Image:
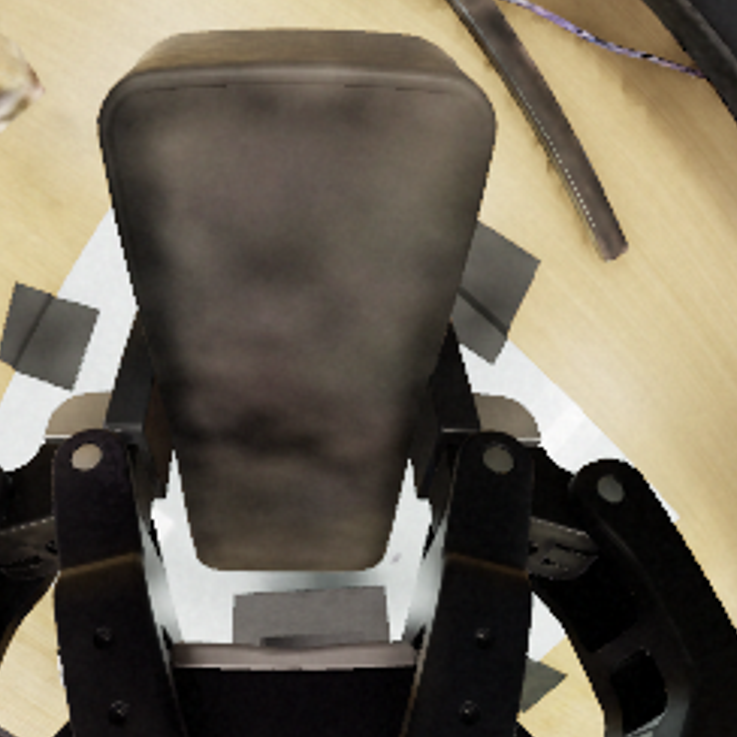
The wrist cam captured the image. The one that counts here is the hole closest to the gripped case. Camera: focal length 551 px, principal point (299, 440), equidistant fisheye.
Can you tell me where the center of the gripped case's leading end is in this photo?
(289, 530)
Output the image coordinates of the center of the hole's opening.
(313, 661)
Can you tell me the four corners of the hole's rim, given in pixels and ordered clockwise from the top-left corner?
(260, 636), (365, 631), (369, 686), (260, 692)
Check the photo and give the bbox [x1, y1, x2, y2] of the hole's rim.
[260, 631, 369, 692]
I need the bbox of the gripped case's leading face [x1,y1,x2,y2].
[215, 489, 362, 574]
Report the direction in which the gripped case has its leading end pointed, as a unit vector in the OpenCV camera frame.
[-0.02, 0.64, 0.77]
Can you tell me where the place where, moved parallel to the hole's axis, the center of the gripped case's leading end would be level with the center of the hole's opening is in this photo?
(312, 663)
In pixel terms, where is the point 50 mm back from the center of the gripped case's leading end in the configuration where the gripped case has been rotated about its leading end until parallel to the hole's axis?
(270, 413)
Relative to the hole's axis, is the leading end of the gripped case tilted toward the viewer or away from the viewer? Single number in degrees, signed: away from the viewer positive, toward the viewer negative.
2
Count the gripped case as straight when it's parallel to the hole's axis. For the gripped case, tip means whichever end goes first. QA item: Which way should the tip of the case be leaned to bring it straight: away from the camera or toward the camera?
The tip should be leaned 2° toward the camera.
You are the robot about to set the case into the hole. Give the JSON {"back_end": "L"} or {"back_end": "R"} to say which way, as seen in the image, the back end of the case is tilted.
{"back_end": "R"}
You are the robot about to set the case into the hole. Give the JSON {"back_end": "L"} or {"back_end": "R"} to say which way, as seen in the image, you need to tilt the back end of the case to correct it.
{"back_end": "L"}
